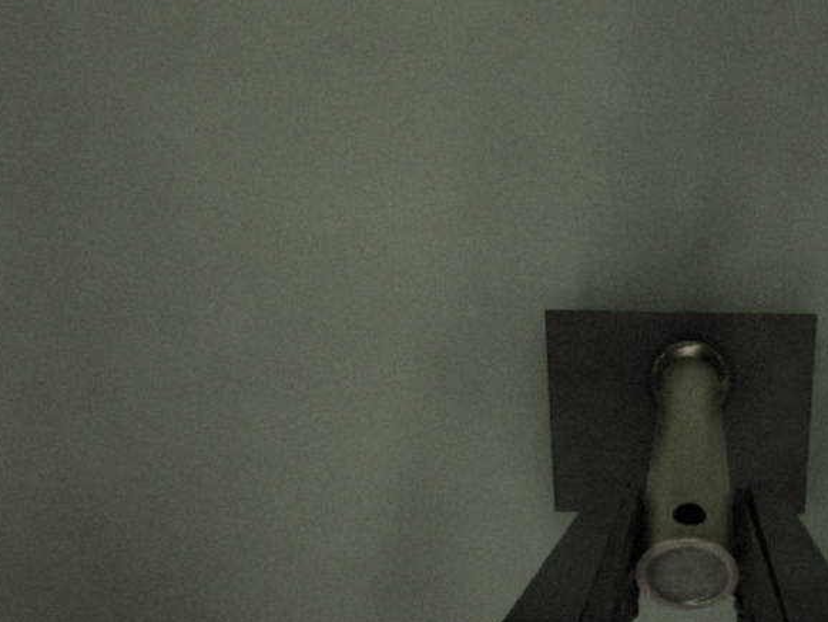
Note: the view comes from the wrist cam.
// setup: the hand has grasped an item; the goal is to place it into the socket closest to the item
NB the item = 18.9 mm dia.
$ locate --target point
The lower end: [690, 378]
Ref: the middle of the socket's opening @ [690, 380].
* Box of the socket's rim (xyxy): [651, 339, 730, 419]
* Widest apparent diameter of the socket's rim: 81 px
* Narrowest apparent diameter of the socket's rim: 78 px
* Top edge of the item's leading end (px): [689, 340]
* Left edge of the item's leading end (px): [651, 378]
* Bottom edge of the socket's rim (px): [691, 419]
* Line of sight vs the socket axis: 1°
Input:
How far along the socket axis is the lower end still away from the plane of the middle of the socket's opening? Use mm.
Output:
Unclear from nearly end-on: roughly 5 to 18 mm. A look from the side would settle it.
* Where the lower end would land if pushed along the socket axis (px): [690, 380]
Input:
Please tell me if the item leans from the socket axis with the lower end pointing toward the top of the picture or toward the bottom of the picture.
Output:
Up
